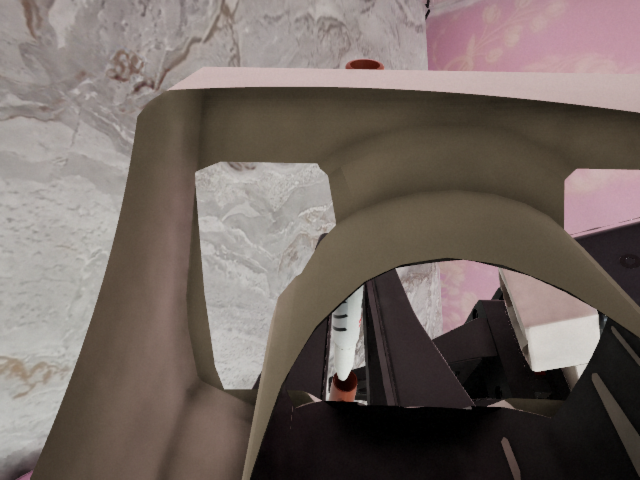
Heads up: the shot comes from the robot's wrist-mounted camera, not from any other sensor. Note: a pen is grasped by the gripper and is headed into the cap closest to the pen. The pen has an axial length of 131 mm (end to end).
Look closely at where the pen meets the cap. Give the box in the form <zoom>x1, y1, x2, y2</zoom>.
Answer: <zoom>280, 320, 380, 420</zoom>
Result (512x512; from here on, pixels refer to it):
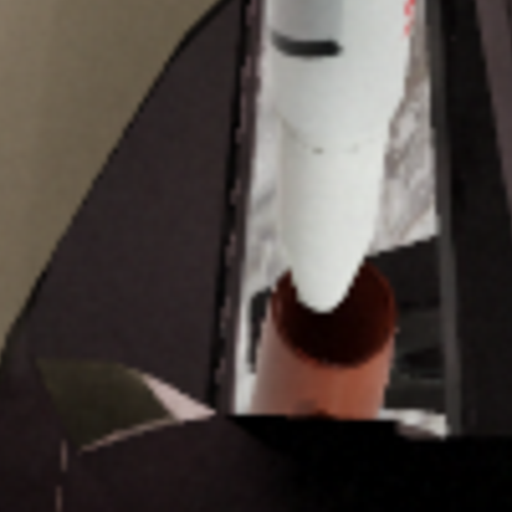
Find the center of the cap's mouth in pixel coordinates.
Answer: [333, 308]
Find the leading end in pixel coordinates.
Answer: [319, 305]
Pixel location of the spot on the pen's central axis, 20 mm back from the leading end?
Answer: [328, 170]
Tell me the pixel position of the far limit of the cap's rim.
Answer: [343, 257]
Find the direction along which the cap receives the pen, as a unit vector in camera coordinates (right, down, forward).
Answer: [-0.04, 0.67, 0.74]
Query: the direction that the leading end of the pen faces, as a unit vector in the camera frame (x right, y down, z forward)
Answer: [0.00, 0.74, 0.67]
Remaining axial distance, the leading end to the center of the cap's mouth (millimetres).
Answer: 4.9 mm
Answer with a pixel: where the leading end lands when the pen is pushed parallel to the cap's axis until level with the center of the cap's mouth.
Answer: [314, 330]
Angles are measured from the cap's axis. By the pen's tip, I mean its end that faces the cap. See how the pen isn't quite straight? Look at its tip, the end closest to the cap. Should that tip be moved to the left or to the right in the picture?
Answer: Left
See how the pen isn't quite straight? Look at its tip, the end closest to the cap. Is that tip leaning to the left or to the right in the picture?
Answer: Right
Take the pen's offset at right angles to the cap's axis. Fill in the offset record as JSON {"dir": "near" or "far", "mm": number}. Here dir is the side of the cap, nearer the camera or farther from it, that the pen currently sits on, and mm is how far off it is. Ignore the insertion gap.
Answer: {"dir": "near", "mm": 2.2}
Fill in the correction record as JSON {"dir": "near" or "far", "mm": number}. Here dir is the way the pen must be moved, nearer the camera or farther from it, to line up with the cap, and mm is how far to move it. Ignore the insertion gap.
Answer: {"dir": "far", "mm": 2.2}
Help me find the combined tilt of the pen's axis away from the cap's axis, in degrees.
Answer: 6.4
